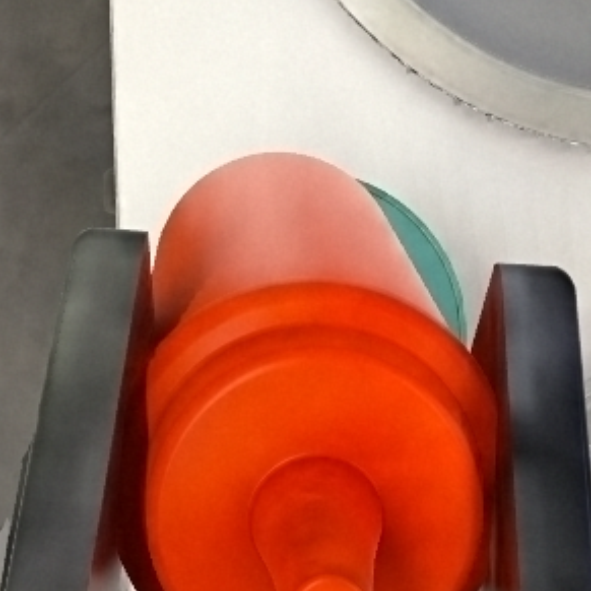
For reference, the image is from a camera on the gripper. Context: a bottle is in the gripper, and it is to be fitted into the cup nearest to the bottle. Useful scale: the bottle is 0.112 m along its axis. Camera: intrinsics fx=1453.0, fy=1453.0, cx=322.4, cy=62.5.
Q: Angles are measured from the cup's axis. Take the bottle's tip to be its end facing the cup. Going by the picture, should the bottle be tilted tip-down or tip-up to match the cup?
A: tip-down

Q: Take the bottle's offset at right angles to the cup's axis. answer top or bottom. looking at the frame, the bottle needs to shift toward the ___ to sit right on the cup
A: bottom

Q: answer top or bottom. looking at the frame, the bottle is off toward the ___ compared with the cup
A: top

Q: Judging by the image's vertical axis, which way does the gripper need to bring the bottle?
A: Down

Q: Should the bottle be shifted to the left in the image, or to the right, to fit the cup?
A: It should be shifted to the right.

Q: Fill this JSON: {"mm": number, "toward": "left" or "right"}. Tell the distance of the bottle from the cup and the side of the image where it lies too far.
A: {"mm": 4, "toward": "left"}

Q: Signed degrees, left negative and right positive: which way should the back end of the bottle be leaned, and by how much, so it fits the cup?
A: -3°
